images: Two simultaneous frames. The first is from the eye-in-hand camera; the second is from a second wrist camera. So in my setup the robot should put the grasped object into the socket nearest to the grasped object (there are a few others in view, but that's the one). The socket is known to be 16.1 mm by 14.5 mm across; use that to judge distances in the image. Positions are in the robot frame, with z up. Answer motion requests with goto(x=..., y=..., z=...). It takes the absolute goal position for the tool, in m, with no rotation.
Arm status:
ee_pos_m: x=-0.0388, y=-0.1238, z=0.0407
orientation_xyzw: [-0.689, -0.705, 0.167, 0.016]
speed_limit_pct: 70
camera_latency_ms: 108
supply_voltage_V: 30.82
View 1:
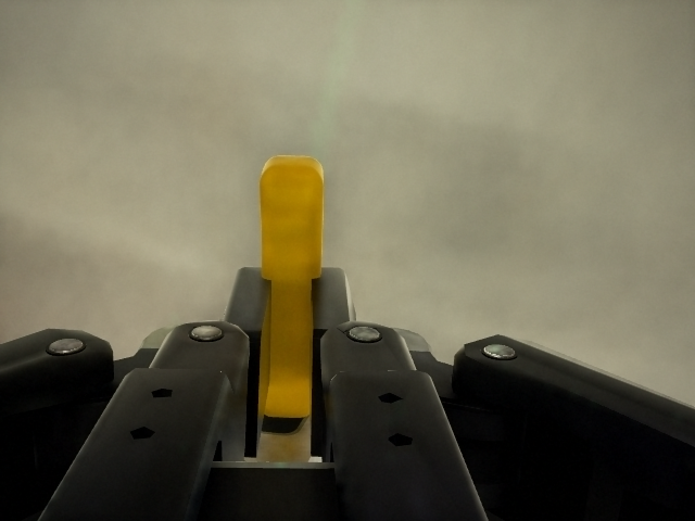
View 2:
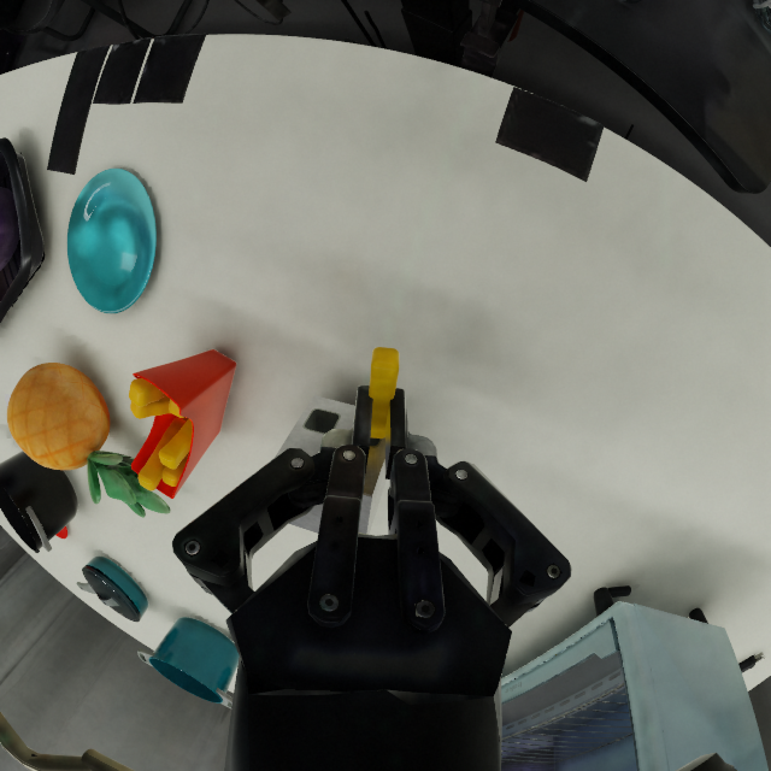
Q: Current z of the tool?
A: 0.0407
